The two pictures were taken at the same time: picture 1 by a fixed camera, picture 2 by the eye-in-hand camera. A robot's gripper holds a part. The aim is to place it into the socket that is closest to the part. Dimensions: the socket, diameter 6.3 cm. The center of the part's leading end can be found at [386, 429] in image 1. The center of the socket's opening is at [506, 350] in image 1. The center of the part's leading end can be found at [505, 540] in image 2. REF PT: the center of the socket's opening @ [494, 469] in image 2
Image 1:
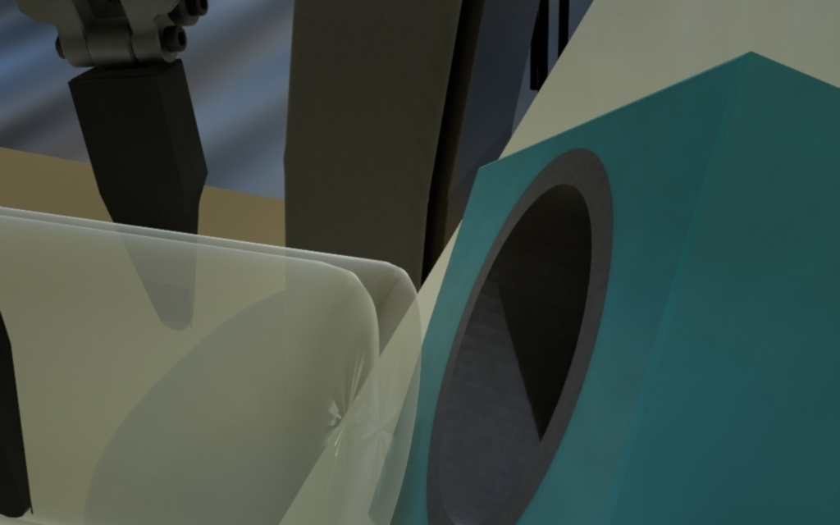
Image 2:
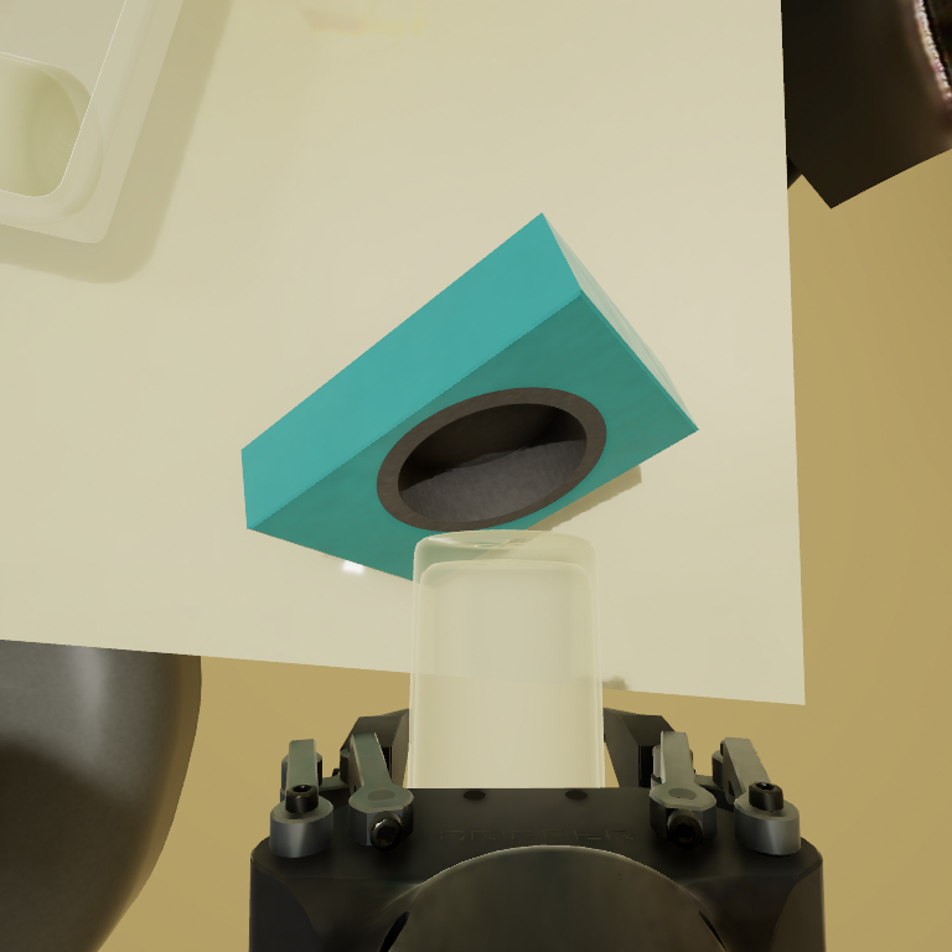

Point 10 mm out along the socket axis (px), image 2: [502, 494]
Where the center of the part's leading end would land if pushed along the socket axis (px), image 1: [452, 449]
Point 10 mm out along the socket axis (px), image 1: [455, 333]
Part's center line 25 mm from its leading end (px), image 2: [505, 614]
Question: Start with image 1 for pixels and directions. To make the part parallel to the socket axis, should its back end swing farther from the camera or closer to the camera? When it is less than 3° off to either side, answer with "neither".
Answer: Closer
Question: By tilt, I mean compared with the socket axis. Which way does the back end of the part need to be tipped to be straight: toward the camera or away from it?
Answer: The back end needs to be tipped toward the camera.
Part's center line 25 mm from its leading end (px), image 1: [262, 407]
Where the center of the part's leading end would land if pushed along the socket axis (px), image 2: [495, 508]
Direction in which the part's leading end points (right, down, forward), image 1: [0.97, 0.14, -0.21]
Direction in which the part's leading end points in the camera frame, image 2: [0.01, -0.98, 0.22]
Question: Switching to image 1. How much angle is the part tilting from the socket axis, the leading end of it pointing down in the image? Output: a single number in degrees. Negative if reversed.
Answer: -7.9
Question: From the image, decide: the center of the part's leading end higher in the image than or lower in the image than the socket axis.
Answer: Lower
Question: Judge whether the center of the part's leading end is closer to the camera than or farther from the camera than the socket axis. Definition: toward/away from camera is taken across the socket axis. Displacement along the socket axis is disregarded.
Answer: Farther
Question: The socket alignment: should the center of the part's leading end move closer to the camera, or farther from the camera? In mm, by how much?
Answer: 14.5 mm closer
